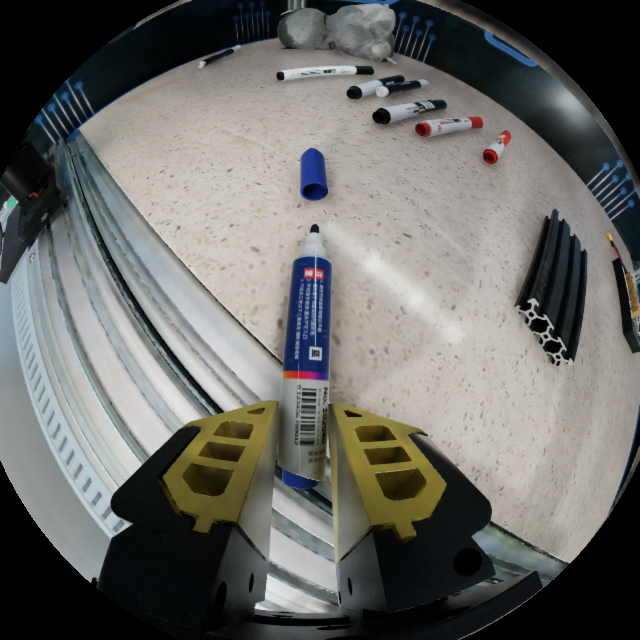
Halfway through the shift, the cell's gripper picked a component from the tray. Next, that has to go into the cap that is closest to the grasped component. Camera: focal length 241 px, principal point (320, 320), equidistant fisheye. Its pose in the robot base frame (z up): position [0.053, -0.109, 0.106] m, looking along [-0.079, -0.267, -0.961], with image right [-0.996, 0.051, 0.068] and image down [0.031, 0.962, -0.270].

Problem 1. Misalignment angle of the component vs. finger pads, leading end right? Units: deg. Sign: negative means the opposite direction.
+1

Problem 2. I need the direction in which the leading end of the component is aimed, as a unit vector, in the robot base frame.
[-0.10, -1.00, 0.00]

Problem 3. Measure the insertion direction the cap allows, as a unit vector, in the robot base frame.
[0.00, -1.00, -0.01]

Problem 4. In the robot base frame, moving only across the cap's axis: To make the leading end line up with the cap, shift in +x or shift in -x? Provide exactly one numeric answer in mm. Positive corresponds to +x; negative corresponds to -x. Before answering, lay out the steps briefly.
Move right ≈ 0.4 mm, along [-1.00, 0.00, 0.09]
Move away from the camera ≈ -2.0 mm, along [-0.09, 0.01, -1.00]
x: 0.4 × -1.0 + -2.0 × -0.09 = -0.2 mm
=> -0.2

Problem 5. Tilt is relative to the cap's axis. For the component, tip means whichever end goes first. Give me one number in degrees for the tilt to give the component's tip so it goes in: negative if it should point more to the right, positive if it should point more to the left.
+6°

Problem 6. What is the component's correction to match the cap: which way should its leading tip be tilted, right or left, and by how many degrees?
Left, 6 degrees

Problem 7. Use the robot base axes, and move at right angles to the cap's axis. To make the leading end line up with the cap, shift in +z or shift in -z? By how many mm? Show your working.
Move right ≈ 0.4 mm, along [-1.00, 0.00, 0.09]
Move away from the camera ≈ -2.0 mm, along [-0.09, 0.01, -1.00]
z: 0.4 × 0.09 + -2.0 × -1.0 = 2.0 mm
=> +z, 2.0 mm

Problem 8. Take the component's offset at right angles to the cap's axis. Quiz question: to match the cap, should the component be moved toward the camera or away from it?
Toward it
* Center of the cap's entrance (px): (314, 191)
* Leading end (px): (315, 224)
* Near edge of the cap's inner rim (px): (313, 183)
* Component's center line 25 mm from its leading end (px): (312, 266)
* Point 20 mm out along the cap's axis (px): (315, 218)
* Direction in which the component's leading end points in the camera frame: [0.04, -0.96, 0.28]
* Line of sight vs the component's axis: 51°
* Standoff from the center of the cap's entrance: 22.7 mm
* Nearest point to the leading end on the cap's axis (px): (315, 222)
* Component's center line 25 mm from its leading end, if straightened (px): (317, 266)
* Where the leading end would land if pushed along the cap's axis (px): (313, 194)
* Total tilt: 6°
